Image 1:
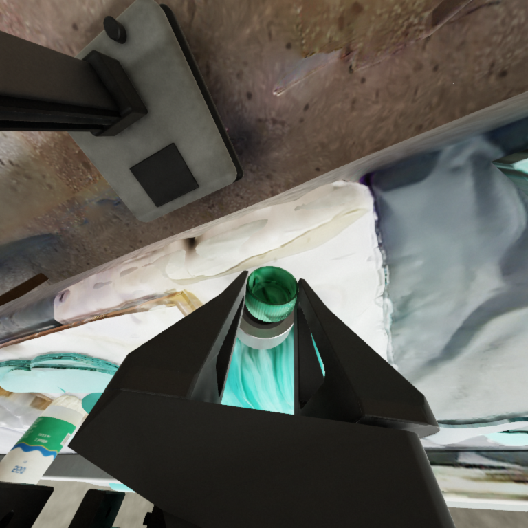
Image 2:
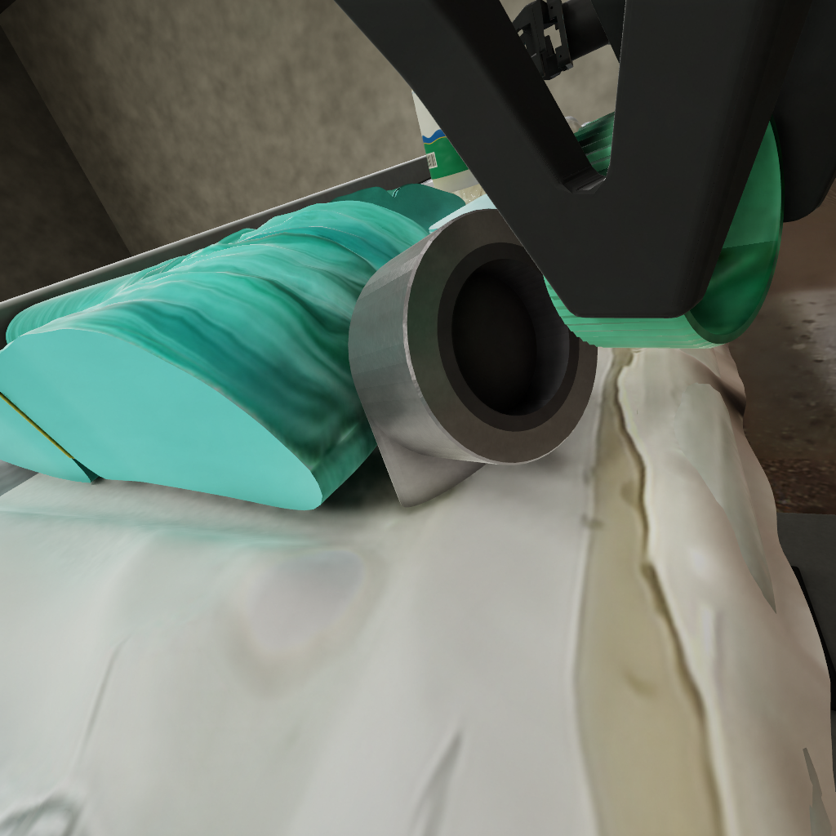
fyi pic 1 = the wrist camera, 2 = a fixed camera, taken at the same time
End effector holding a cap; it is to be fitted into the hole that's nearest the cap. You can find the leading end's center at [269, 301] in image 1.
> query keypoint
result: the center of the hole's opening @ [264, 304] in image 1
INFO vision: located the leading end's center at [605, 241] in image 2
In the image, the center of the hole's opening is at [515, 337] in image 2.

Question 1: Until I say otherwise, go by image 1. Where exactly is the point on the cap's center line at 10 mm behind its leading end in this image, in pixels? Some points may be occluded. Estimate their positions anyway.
[271, 291]

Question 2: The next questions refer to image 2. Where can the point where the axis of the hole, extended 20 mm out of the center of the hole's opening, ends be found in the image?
[595, 319]

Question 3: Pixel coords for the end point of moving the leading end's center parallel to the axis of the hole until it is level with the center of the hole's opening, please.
[485, 288]

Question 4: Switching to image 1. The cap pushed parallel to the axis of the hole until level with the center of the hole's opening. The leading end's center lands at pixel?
[265, 319]

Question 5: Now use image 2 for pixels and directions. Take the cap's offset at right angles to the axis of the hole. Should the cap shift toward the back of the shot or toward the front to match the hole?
Toward the back

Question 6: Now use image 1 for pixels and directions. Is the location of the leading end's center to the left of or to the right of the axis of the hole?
right

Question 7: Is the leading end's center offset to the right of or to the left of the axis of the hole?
right

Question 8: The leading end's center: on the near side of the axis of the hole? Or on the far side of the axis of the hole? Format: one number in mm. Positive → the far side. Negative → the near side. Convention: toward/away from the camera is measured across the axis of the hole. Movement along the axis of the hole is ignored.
-11.9

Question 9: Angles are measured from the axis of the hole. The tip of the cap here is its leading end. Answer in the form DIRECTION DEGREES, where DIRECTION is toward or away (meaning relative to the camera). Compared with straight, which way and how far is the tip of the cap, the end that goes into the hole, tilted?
toward 9

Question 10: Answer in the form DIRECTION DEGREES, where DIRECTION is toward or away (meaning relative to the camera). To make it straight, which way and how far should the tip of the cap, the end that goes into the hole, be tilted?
away 9
